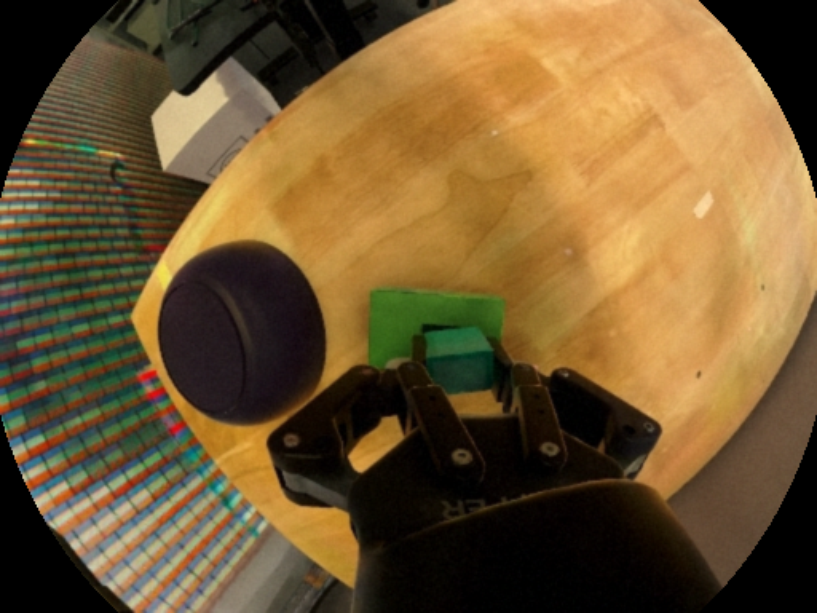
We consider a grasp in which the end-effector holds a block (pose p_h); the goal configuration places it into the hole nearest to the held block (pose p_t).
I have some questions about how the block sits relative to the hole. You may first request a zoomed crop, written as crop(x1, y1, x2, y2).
crop(350, 270, 510, 430)
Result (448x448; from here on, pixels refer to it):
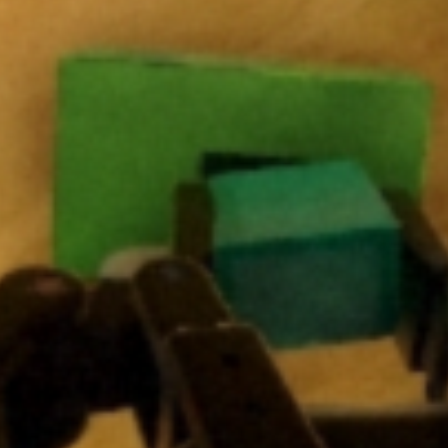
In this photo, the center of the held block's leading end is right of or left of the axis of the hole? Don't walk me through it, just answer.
right
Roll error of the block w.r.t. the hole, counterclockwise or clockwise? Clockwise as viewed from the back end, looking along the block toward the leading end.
counterclockwise
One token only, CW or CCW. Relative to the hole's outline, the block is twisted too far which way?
CCW
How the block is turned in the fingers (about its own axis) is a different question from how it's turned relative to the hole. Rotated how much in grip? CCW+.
+8.6°
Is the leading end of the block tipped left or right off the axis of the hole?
left
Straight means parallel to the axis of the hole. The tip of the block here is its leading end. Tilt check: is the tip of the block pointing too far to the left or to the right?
left
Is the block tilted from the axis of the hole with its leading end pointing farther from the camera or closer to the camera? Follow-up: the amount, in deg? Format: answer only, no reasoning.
9.3° closer
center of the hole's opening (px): [270, 215]
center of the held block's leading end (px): [286, 219]
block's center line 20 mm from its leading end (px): [298, 262]
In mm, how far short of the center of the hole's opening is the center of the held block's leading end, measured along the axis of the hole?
Unclear from this far: probably 0 to 16 mm. A closer look would help.
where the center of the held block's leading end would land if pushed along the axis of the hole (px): [285, 211]
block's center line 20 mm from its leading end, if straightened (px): [287, 247]
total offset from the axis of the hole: 3.5 mm
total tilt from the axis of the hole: 11.1°
